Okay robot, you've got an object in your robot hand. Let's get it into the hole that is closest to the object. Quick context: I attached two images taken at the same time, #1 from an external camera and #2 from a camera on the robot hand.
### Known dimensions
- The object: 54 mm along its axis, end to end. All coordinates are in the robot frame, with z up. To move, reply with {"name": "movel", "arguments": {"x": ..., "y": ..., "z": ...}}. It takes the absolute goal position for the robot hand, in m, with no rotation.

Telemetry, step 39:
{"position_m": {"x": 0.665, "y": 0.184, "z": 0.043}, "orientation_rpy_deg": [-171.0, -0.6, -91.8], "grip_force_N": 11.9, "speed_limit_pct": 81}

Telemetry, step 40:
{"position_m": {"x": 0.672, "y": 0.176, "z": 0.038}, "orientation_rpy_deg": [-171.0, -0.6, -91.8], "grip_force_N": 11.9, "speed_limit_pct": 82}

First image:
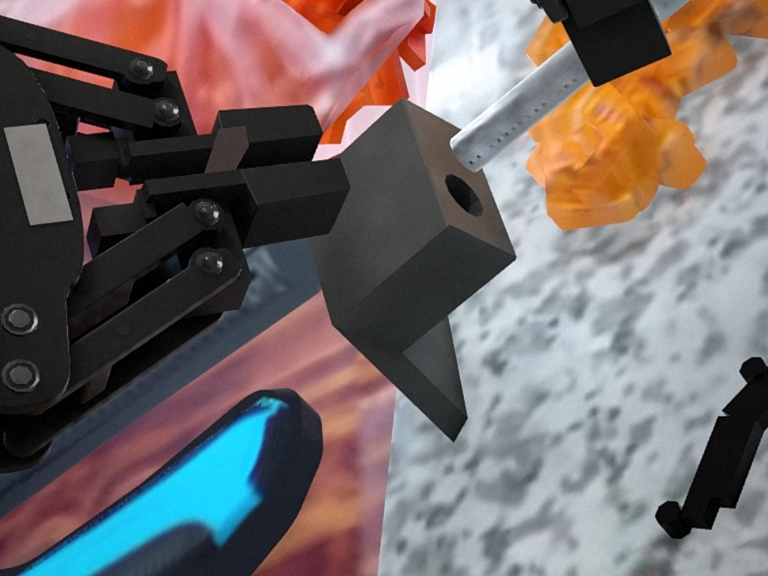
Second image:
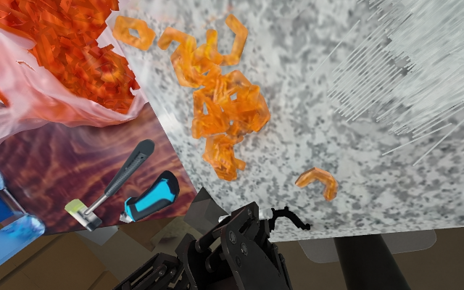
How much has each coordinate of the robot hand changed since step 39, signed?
{"x": 0.007, "y": -0.008, "z": -0.005}
